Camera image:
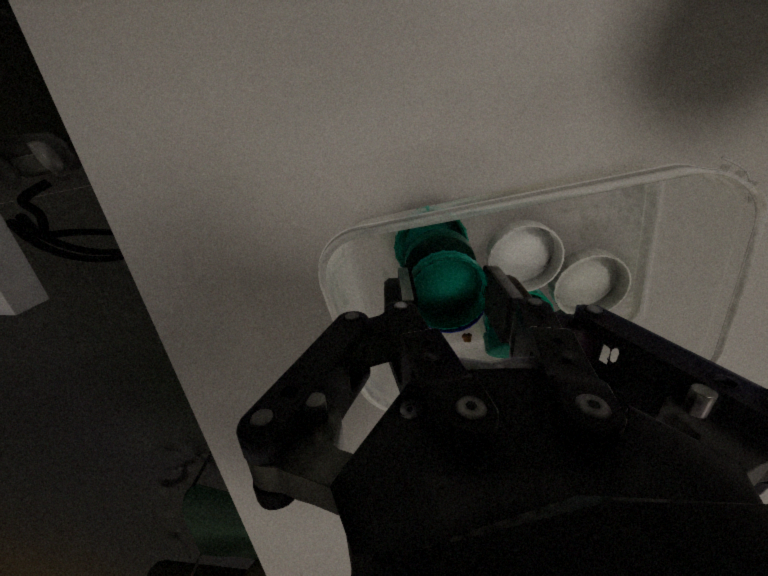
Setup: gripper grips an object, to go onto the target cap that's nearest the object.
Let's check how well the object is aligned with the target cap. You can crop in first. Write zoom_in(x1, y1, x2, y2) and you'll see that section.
zoom_in(360, 210, 500, 350)
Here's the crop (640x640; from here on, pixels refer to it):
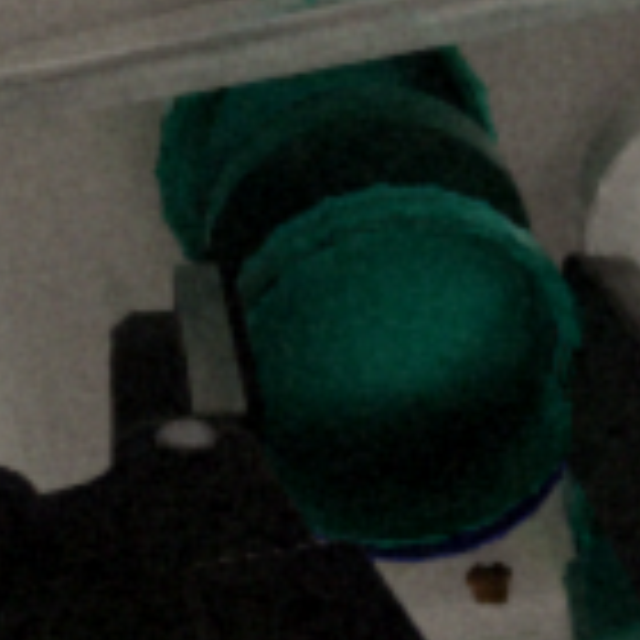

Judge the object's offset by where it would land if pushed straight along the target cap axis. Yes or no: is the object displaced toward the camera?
No

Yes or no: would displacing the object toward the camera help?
Yes

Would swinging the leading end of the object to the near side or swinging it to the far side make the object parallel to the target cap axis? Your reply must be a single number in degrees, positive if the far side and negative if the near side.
0
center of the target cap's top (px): (368, 274)
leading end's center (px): (386, 342)
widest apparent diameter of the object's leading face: 352 px
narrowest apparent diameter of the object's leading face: 305 px
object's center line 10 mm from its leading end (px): (401, 383)
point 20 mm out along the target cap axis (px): (381, 356)
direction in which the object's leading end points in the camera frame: [0.00, -0.45, 0.89]
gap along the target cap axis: 4.2 mm
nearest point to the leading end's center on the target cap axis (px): (370, 289)
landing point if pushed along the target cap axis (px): (383, 326)
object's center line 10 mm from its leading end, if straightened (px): (394, 385)
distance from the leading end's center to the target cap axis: 7.0 mm
